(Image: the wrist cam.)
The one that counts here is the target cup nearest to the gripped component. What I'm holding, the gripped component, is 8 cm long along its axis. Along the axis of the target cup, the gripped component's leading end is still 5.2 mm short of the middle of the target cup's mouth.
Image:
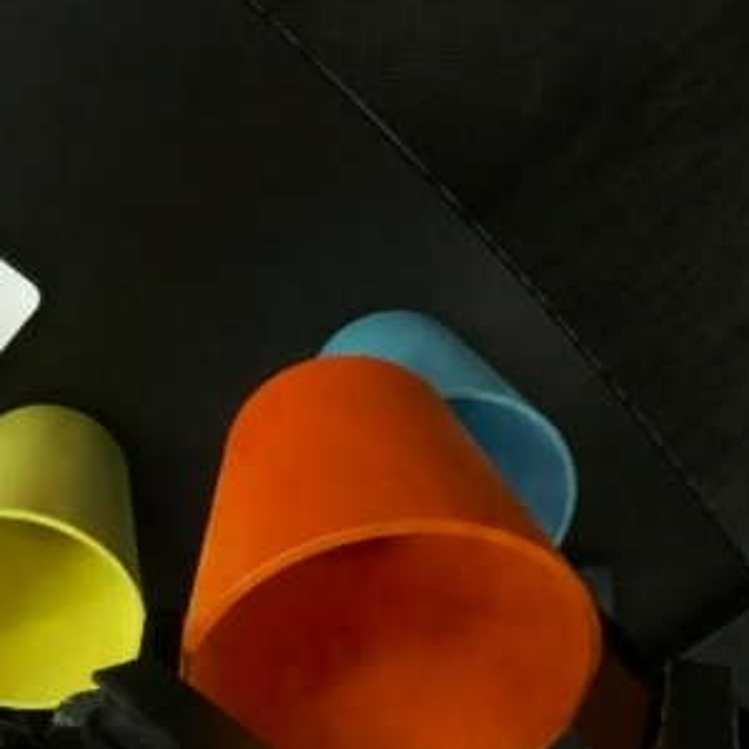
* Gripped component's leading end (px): x=341, y=456
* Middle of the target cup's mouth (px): x=444, y=516
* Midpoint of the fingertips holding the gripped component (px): x=370, y=634
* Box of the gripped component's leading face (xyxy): [226, 352, 453, 547]
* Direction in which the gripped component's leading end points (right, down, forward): [-0.08, -0.60, 0.80]
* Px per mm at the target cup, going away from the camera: 2.9
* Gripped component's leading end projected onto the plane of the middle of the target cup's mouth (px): x=338, y=445
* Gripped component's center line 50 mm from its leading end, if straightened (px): x=375, y=583

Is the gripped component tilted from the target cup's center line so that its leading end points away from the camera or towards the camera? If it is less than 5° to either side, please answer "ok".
ok

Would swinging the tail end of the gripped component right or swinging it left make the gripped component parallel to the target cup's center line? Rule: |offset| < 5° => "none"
none

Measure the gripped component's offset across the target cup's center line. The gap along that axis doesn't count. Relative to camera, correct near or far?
Far

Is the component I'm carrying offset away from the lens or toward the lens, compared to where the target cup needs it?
It's offset toward the lens.
